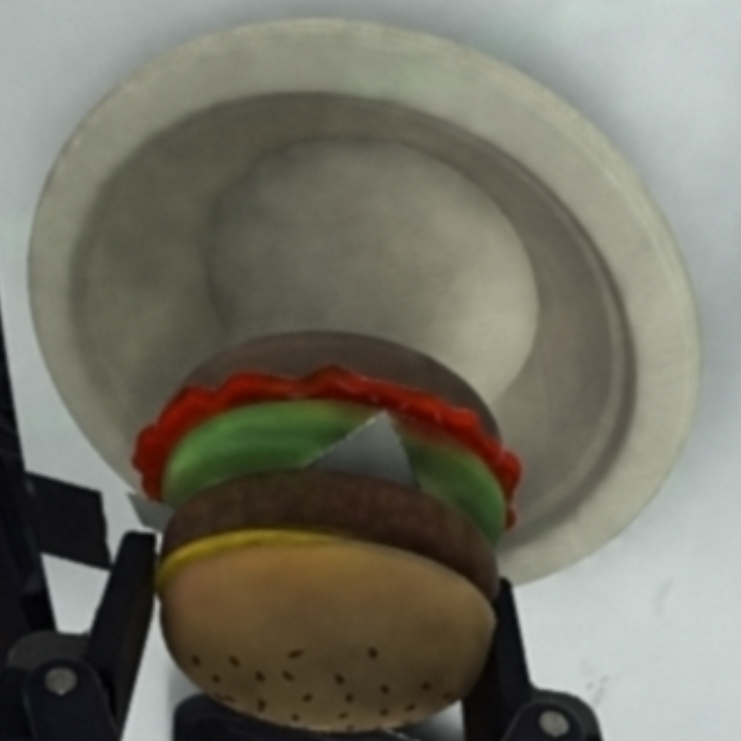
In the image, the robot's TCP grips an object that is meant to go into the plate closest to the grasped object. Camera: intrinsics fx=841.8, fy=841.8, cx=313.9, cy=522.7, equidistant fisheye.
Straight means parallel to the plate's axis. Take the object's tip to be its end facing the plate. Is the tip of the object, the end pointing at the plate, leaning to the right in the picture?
No
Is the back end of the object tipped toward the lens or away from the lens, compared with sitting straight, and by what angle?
Away from the lens, 9.4°
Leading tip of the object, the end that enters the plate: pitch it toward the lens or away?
Away
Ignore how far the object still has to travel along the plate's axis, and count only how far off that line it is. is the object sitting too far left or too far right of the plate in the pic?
too far right
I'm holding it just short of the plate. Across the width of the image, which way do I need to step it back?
To the left.
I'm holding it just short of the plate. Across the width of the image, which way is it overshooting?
To the right.
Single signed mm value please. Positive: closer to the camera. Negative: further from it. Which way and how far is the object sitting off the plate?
-7.9
